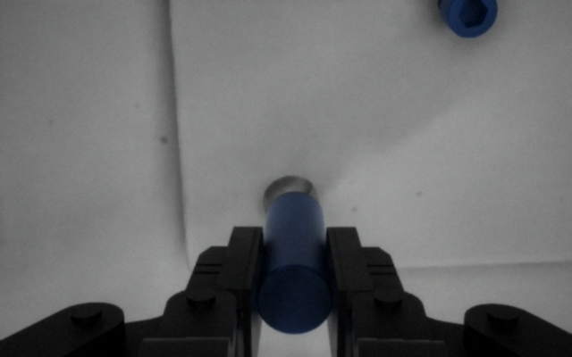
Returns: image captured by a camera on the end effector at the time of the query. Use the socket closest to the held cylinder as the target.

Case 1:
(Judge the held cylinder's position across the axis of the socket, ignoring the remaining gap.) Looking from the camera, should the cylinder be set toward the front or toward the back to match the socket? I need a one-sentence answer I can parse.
It should be set toward the back.

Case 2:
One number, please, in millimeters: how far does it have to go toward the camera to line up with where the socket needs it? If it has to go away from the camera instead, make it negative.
-2 mm

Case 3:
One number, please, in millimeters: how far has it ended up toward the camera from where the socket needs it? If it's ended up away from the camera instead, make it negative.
+2 mm

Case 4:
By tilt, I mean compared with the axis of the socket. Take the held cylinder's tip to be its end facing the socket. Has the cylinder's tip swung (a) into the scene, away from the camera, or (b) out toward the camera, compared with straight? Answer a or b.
a

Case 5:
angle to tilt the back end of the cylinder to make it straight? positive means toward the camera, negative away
-9°

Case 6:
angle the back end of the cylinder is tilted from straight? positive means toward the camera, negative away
+9°

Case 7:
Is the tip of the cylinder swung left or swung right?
It's swung right.
